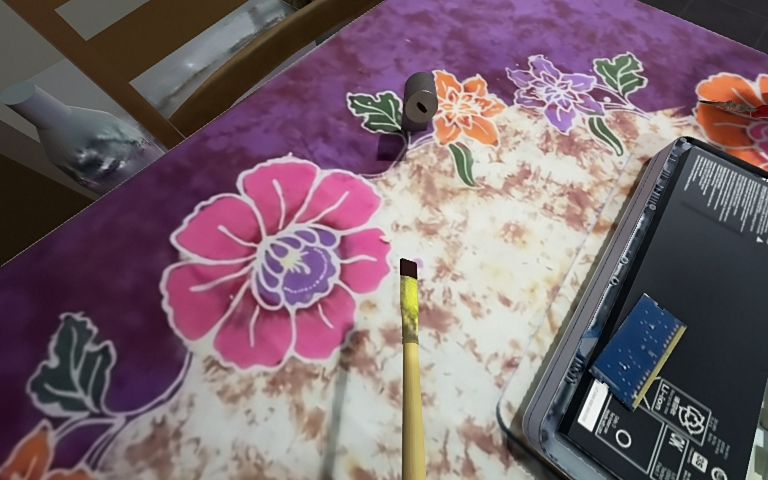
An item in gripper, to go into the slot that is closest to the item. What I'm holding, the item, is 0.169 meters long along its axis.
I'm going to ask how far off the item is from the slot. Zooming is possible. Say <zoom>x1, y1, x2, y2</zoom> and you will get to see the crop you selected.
<zoom>250, 0, 630, 380</zoom>
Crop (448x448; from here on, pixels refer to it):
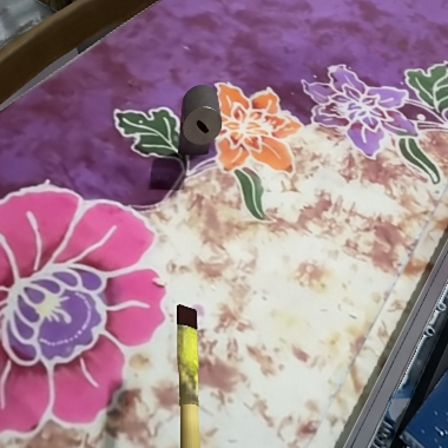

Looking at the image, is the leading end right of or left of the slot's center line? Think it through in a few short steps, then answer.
Leading end at (186, 307), slot at (202, 126)
Gap along the axis ≈ 138.9 mm
Pushed straight in, it lands at (181, 127)
Its miss has a component of 21.2 px left
Scale that way ≈ 1.49 px/mm
Offset = 21.2 / 1.49 = 14.2 mm
Final answer: Left

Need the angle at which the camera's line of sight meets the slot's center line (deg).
31

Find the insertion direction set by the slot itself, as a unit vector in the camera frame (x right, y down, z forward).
[0.02, -0.84, 0.55]

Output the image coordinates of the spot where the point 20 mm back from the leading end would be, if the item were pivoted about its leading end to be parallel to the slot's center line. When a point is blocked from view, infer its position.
(187, 351)

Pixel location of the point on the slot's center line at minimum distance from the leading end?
(219, 307)
